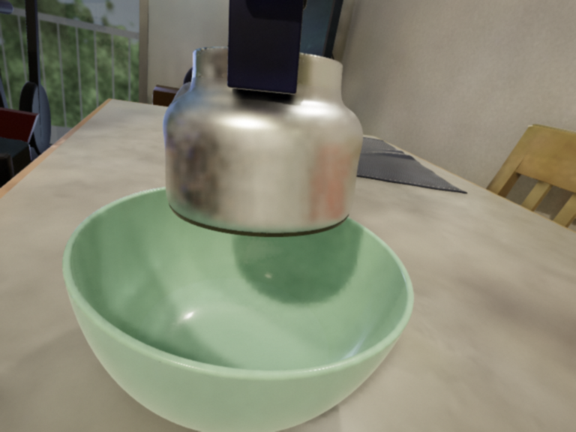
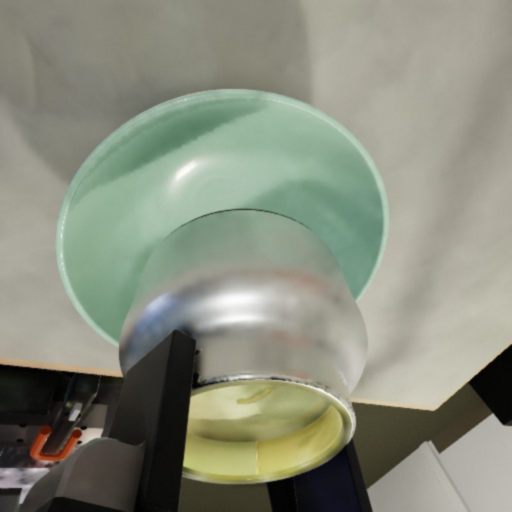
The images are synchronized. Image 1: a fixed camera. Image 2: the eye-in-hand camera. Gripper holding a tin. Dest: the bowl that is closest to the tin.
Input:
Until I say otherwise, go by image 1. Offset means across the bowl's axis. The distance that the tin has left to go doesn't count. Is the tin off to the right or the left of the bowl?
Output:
It's off to the right.
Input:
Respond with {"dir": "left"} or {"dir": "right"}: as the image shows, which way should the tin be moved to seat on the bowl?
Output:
{"dir": "left"}
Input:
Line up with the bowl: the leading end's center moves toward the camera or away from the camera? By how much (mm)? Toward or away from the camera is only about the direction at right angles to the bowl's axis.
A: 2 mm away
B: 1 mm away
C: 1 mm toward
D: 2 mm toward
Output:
D
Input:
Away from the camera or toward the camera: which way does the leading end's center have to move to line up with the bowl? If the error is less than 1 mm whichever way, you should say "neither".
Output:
Toward
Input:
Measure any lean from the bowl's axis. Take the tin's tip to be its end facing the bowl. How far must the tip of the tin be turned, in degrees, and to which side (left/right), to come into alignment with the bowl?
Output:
6 degrees, left
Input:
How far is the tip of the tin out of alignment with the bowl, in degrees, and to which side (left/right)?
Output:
6 degrees, right
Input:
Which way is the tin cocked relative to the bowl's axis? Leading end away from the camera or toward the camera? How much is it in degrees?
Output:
Toward, 6°
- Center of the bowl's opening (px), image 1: (252, 241)
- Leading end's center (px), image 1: (261, 204)
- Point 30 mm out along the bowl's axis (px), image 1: (262, 181)
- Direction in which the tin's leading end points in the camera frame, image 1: [-0.08, 0.94, 0.32]
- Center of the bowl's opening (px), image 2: (237, 268)
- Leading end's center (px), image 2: (242, 291)
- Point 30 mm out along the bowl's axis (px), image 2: (249, 313)
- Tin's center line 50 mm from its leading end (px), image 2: (247, 404)
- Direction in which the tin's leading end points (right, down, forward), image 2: [-0.06, -0.59, 0.81]
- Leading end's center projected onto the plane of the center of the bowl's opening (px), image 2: (236, 265)
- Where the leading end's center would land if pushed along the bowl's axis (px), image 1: (255, 239)
